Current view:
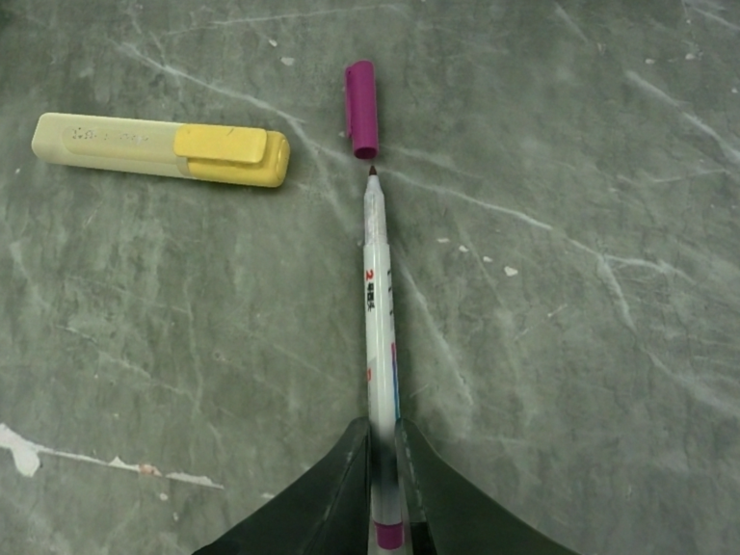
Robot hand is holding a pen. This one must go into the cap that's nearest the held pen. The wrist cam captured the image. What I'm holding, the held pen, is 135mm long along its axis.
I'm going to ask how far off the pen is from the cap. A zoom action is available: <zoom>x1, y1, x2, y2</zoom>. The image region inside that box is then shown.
<zoom>300, 130, 440, 270</zoom>
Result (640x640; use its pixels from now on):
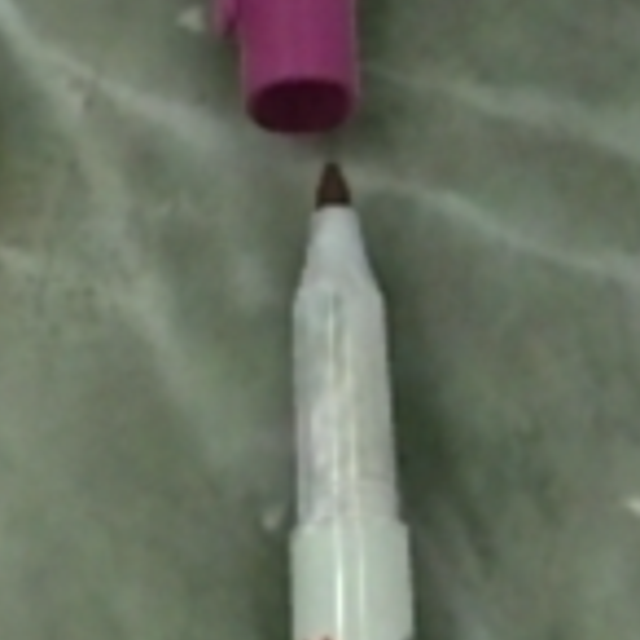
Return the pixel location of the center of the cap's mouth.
(301, 107)
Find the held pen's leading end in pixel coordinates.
(331, 162)
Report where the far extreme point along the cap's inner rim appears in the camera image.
(303, 133)
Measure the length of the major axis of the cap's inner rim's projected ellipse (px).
98
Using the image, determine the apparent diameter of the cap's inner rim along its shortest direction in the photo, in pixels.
53
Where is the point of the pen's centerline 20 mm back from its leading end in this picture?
(341, 368)
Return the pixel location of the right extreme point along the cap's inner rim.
(351, 104)
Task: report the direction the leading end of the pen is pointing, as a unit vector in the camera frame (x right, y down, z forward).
[-0.04, -0.98, 0.22]
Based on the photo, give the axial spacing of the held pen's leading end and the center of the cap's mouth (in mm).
8.2
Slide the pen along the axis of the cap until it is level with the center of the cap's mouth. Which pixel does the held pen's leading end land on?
(326, 79)
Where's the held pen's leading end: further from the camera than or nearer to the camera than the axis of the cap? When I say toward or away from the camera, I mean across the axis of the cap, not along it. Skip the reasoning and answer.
Nearer
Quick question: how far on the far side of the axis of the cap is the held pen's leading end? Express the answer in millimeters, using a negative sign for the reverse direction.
-4.5
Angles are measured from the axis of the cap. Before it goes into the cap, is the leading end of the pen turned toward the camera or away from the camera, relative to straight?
away
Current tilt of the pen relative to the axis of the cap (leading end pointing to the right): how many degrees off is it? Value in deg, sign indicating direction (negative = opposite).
+1
